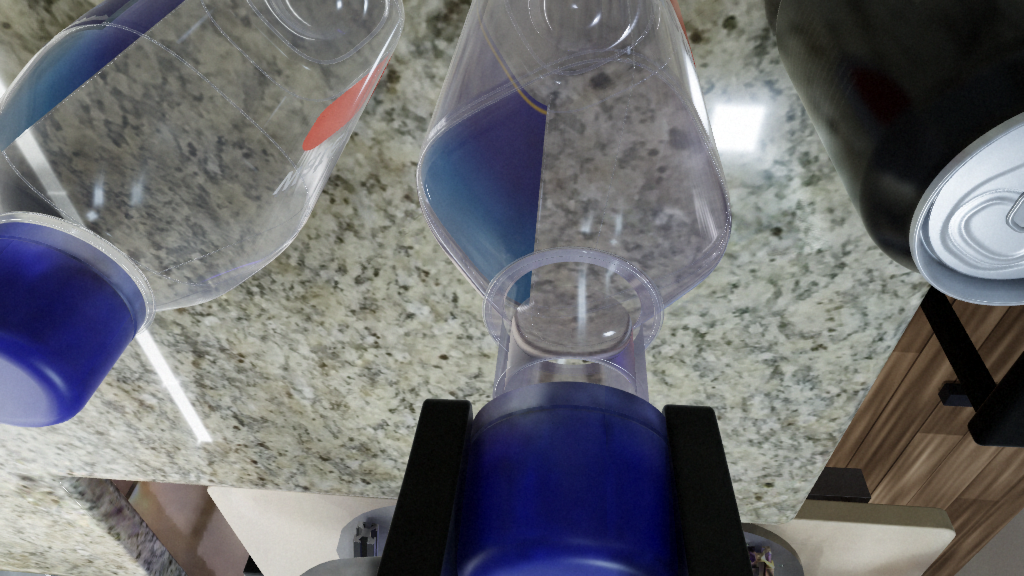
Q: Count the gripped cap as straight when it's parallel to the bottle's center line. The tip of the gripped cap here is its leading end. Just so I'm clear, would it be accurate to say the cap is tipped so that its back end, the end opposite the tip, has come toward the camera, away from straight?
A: No
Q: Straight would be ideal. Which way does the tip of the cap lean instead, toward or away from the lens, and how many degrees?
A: Toward the lens, 4°
